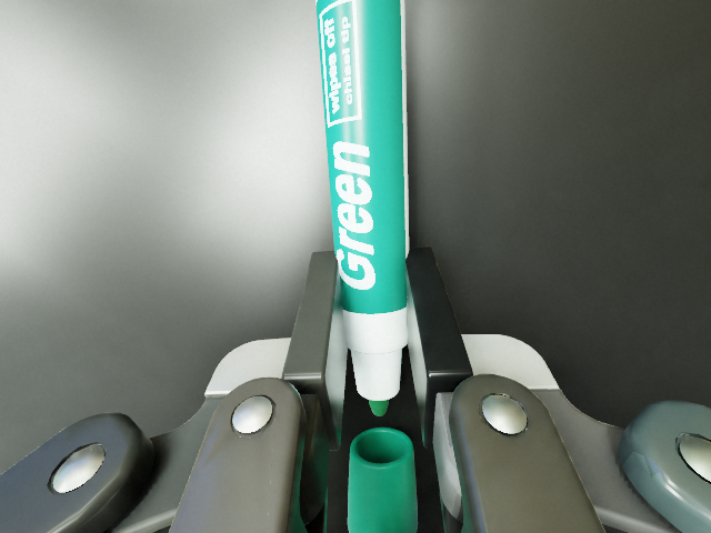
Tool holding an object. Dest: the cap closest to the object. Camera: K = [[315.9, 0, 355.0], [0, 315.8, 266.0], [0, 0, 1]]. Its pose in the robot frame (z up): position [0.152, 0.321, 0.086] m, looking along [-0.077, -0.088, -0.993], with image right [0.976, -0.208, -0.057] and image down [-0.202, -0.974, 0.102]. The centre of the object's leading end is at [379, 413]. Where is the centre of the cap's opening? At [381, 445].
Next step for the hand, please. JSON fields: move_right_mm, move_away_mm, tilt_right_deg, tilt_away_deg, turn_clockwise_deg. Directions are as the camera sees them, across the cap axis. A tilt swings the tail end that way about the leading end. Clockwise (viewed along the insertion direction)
{"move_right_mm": -0.1, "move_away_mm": -3.0, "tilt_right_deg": -1, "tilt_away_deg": 5, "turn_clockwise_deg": 0}

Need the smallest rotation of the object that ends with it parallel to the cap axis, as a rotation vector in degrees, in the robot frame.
[-5, 1, 1]

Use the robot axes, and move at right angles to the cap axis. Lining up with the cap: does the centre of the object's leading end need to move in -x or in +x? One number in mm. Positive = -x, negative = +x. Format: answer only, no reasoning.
0

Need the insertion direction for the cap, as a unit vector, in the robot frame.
[-0.13, -0.99, 0.00]

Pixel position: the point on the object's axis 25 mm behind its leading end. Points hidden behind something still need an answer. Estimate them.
[375, 323]

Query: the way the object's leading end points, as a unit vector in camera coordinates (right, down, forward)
[0.06, 0.98, 0.19]

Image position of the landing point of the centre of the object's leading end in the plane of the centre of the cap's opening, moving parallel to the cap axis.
[381, 438]

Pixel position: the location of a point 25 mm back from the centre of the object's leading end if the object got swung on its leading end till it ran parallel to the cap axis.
[372, 320]
